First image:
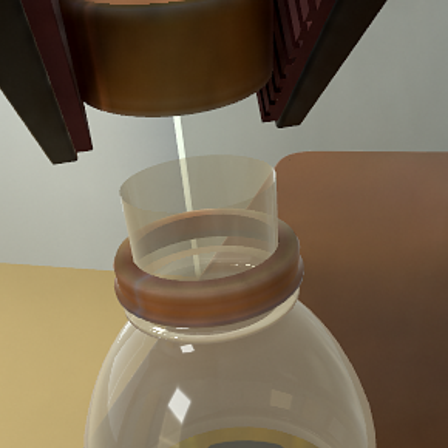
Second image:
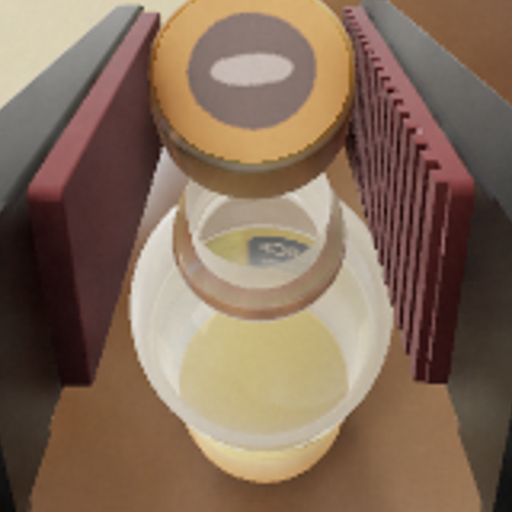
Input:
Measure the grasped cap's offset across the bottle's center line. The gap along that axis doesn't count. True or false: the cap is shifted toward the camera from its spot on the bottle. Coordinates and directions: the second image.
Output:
False

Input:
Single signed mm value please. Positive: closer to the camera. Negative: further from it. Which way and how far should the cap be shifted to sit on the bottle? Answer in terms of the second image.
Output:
10.1

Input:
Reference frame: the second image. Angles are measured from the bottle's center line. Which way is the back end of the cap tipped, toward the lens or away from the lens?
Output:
Toward the lens

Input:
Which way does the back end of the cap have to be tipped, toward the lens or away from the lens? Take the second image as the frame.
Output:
Away from the lens

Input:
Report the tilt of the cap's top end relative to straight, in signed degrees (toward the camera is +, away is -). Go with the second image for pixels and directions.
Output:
+9.5°
